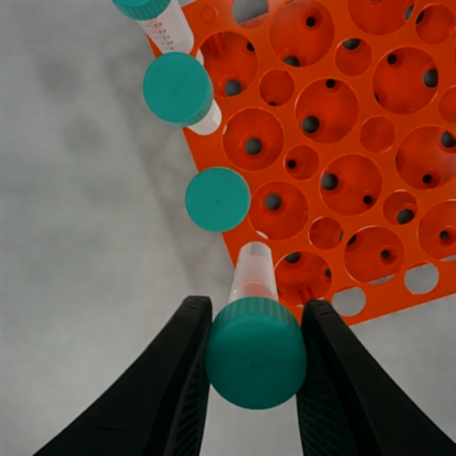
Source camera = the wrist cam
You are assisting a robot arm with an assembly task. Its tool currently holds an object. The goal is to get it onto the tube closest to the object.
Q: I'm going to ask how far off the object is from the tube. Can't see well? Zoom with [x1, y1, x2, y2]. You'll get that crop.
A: [150, 180, 390, 420]
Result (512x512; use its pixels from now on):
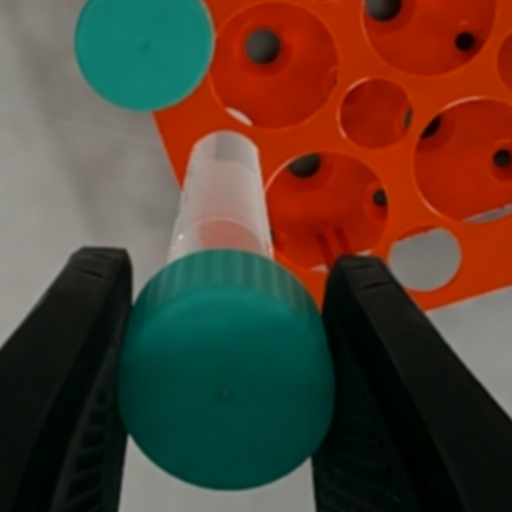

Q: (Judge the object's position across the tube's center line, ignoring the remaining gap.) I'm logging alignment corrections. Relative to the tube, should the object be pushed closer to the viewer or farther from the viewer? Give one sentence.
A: It should be pushed farther from the viewer.

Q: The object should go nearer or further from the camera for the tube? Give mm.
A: Further, 5.7 mm.

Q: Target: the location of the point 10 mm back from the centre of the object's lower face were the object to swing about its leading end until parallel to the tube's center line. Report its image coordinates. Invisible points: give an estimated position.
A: x=225, y=391

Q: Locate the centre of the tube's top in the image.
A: x=220, y=263

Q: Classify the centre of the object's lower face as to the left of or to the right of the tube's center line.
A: right

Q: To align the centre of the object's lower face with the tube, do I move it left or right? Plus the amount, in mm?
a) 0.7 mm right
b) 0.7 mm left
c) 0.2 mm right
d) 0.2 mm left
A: b

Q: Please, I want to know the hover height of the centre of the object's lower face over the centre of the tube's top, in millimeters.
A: 38.1 mm

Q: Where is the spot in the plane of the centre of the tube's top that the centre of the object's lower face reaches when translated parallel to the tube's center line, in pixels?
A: x=225, y=229

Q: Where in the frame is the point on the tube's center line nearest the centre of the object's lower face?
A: x=218, y=391

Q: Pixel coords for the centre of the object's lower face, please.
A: x=225, y=342

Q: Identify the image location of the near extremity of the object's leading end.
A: x=226, y=246

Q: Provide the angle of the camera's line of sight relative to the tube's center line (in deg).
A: 21°

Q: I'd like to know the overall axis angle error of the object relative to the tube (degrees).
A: 0°
